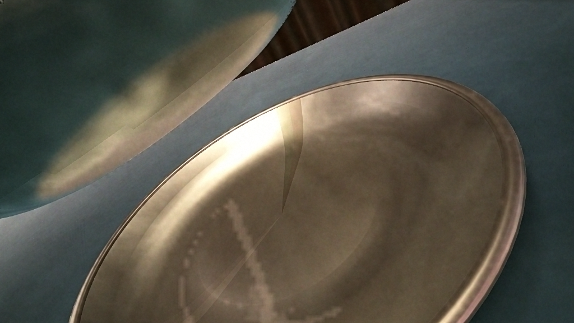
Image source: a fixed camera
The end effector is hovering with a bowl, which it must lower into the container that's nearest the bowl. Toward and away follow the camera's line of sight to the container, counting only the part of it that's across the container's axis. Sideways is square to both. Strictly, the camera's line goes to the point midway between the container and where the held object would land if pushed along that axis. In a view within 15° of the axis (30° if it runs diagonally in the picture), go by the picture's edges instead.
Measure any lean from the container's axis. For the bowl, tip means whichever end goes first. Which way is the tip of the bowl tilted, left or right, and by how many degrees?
Right, 5.0 degrees
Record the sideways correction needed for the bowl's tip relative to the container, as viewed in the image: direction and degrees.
Left, 5.0°
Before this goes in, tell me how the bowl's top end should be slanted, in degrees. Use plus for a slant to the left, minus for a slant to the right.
-5.0°
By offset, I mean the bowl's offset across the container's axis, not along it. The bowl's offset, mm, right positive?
-8.8 mm
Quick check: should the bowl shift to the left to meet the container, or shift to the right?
It should shift to the right.
